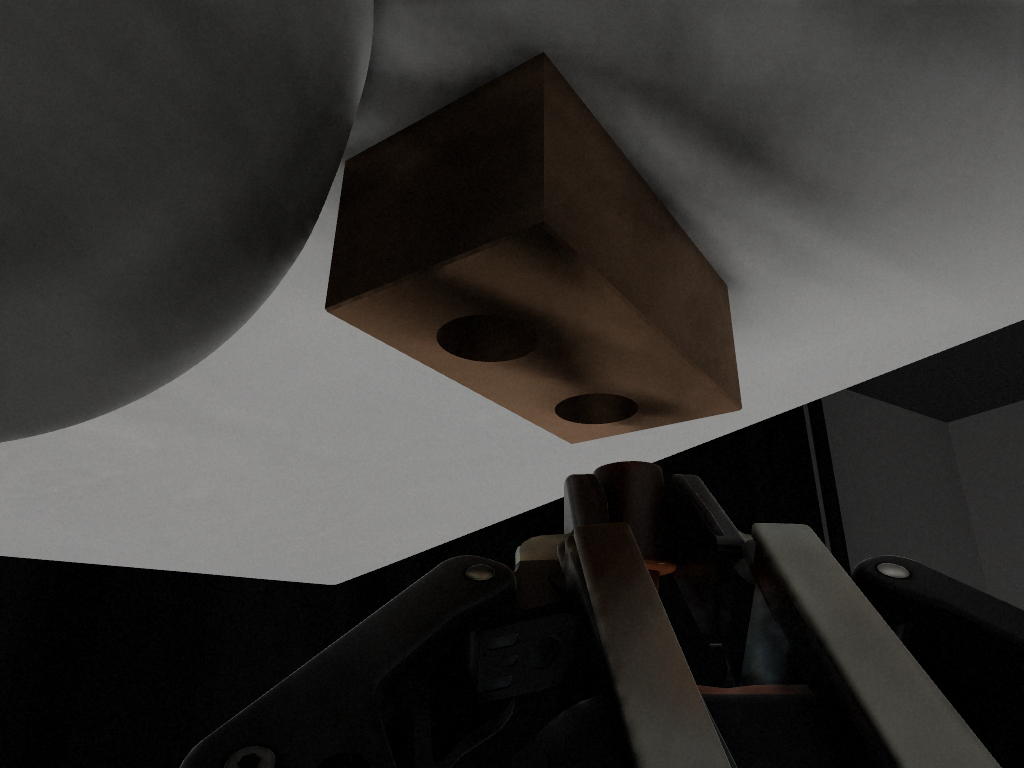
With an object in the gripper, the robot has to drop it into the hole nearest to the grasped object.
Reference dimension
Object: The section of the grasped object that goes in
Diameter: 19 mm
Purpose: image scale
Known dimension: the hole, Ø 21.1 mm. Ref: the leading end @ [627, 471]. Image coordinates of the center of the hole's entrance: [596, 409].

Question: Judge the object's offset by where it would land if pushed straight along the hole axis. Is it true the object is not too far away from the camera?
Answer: No
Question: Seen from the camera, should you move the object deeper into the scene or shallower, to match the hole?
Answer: Shallower
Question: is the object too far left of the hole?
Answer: no
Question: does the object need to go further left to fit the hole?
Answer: yes
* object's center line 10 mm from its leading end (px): [630, 511]
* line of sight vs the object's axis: 73°
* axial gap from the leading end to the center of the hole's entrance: 15.8 mm
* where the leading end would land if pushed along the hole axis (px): [624, 411]
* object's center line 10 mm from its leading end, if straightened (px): [629, 511]
